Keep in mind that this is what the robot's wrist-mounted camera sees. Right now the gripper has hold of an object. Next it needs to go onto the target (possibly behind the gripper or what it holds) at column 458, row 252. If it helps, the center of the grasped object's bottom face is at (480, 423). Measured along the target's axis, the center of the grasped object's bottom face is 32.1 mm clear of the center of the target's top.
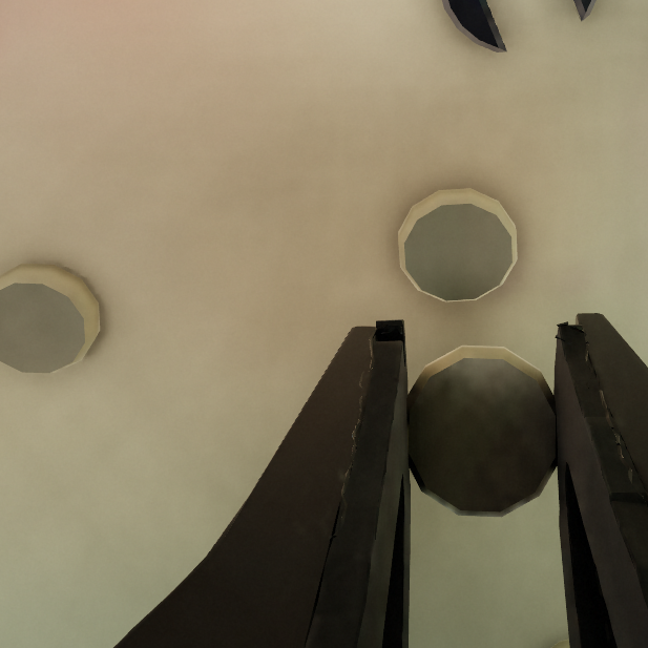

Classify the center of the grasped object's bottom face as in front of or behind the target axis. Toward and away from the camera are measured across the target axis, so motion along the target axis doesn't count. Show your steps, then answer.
Leading end at (480, 423), target at (458, 252)
Gap along the axis ≈ 32.1 mm
Pushed straight on, it lands at (462, 266)
Its miss has a component of 13.5 px away from the viewer
Scale that way ≈ 6.66 px/mm
Offset = 13.5 / 6.66 = 2.0 mm
Answer: behind
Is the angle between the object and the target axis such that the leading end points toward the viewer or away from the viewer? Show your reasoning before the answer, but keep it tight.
If it were straight, the object would be seen about 38° from end-on
It's seen about 13° from end-on
Its back end leans 38 - 13 = 25° toward the viewer, so its leading end points away from the viewer
Answer: away
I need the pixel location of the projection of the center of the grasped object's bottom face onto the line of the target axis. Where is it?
(476, 407)
